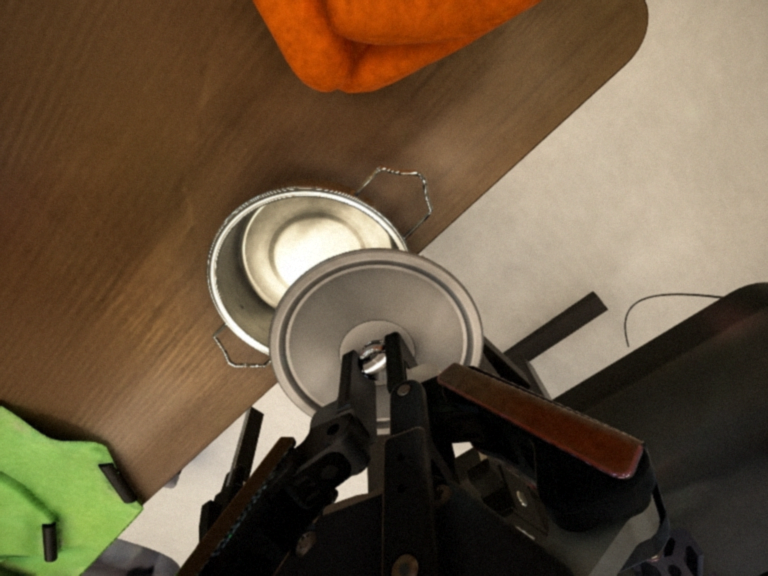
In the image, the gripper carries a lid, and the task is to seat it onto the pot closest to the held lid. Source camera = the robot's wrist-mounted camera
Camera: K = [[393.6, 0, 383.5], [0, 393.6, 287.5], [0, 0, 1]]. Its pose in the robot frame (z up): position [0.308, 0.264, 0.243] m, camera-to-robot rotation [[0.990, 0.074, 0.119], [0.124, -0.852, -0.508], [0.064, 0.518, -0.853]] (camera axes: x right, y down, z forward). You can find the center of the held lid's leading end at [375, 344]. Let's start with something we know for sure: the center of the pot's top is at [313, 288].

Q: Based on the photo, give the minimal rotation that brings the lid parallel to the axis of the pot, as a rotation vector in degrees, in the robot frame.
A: [8, 2, 0]
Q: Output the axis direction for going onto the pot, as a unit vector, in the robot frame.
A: [0.00, 0.00, -1.00]
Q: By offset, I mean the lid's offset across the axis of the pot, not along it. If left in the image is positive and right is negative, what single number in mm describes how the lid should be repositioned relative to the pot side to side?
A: +30 mm
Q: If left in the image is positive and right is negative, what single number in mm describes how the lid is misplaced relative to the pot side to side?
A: -30 mm
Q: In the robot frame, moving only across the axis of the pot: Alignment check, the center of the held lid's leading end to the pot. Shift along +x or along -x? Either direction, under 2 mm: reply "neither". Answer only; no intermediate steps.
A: -x
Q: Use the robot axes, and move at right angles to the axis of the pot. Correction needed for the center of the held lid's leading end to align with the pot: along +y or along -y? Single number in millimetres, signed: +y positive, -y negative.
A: +14
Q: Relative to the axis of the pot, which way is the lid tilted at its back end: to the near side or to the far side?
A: Near side
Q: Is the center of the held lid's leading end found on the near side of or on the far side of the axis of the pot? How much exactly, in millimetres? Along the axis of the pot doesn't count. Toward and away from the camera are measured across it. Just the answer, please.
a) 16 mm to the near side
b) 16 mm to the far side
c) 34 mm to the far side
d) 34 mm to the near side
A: b
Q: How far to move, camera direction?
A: 16 mm toward the camera.
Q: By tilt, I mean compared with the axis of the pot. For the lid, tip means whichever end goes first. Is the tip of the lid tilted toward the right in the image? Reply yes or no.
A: yes
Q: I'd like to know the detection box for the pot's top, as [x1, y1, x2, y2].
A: [205, 186, 416, 365]
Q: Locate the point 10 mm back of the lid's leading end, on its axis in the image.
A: [375, 355]
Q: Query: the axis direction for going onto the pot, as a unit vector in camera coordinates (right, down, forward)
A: [-0.06, -0.52, 0.85]
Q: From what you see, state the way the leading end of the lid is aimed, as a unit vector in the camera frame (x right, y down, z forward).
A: [-0.04, -0.39, 0.92]
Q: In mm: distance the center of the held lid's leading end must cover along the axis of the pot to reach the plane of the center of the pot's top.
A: 22 mm
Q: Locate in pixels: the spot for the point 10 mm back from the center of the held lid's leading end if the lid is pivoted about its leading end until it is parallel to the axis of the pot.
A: [376, 358]
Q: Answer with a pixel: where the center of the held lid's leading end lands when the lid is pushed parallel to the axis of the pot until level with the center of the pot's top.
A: [373, 316]
